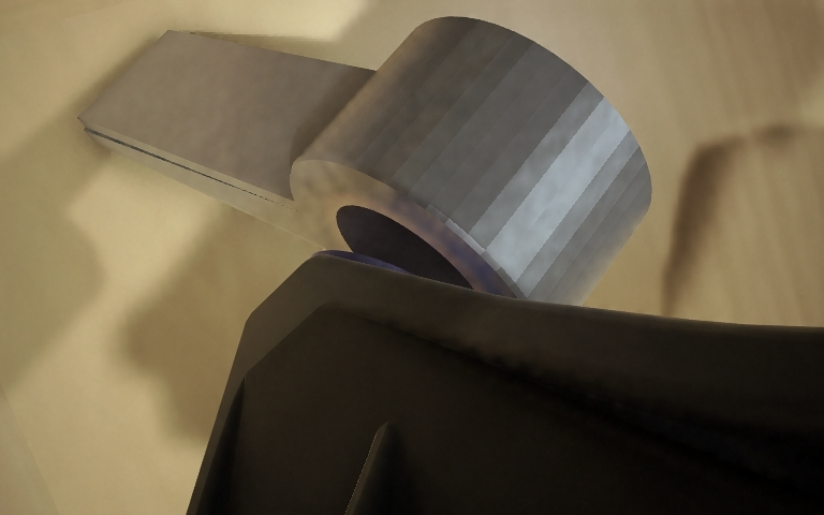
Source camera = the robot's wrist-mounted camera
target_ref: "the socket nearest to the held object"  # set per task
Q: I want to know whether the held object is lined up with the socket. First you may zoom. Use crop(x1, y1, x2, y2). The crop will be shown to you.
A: crop(290, 110, 620, 440)
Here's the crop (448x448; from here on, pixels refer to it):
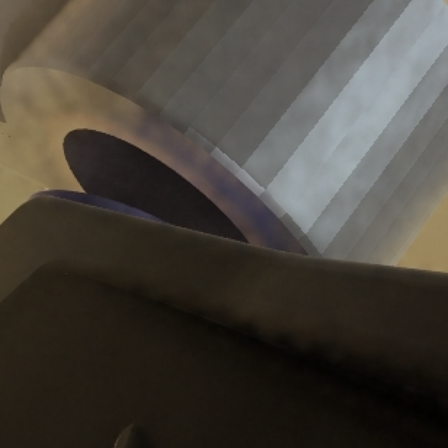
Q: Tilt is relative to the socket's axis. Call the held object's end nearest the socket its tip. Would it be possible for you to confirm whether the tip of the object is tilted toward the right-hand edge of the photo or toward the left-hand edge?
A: It is tilted toward the left-hand edge.
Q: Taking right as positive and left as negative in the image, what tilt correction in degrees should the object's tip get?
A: 15.0°
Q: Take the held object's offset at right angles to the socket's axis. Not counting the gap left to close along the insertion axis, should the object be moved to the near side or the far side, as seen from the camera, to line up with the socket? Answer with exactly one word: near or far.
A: far
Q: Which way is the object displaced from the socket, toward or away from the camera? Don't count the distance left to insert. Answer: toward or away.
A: toward
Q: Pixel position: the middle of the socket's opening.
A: (163, 218)
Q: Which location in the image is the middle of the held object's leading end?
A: (132, 248)
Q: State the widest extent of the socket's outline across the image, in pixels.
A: 255
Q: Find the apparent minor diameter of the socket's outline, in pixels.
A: 82
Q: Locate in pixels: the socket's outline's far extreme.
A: (139, 246)
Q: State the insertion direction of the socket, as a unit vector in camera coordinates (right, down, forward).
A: [0.59, -0.73, 0.33]
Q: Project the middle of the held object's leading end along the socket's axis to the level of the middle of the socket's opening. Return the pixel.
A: (166, 206)
